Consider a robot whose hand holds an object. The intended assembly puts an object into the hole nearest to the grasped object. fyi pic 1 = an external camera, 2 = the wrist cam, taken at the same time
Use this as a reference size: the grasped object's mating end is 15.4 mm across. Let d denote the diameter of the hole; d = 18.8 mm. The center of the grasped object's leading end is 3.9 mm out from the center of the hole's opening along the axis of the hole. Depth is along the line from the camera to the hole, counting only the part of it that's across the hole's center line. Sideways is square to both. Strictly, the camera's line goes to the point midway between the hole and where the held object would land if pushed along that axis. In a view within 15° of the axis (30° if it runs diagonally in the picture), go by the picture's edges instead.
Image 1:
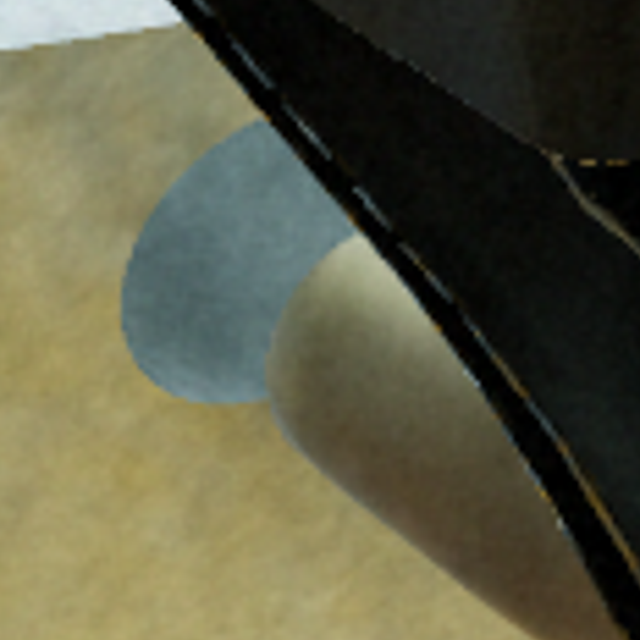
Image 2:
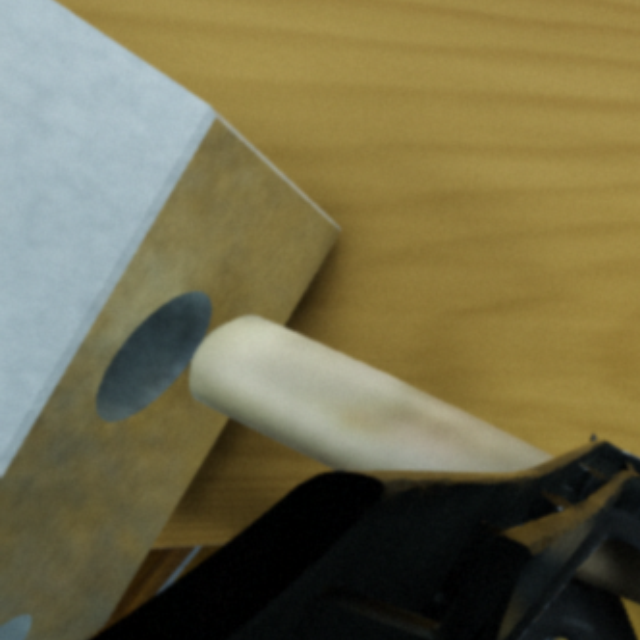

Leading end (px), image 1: [354, 332]
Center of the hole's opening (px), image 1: [281, 253]
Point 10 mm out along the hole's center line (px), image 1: [377, 362]
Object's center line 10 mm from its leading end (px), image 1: [464, 405]
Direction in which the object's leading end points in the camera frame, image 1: [-0.54, -0.38, 0.75]
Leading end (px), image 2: [217, 352]
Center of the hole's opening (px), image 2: [160, 355]
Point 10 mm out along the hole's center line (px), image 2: [250, 396]
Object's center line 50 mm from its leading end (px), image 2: [548, 509]
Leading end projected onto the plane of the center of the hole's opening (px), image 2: [183, 336]
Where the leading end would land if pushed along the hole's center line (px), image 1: [318, 290]

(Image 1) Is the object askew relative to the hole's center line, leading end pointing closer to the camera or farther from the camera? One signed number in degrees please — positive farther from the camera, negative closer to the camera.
7

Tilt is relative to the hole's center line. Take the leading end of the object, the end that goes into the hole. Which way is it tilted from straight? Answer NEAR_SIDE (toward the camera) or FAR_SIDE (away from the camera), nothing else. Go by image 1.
FAR_SIDE

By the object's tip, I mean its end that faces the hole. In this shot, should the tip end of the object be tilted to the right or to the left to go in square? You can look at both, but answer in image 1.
It should be tilted to the right.

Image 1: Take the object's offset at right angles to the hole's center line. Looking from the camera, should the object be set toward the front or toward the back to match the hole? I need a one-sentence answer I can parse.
It should be set toward the front.

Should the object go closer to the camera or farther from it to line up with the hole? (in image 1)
Closer

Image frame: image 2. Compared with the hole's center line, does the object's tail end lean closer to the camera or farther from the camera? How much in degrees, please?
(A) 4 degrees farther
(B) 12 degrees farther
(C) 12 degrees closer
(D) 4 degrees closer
C

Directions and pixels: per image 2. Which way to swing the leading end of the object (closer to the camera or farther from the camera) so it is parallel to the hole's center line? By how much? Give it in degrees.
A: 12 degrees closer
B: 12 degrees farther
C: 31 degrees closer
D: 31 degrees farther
A

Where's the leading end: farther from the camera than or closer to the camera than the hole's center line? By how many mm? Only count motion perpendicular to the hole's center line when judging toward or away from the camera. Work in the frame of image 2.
Farther, 2.0 mm

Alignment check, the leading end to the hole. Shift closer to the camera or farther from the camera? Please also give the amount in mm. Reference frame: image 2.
Closer, 2.0 mm
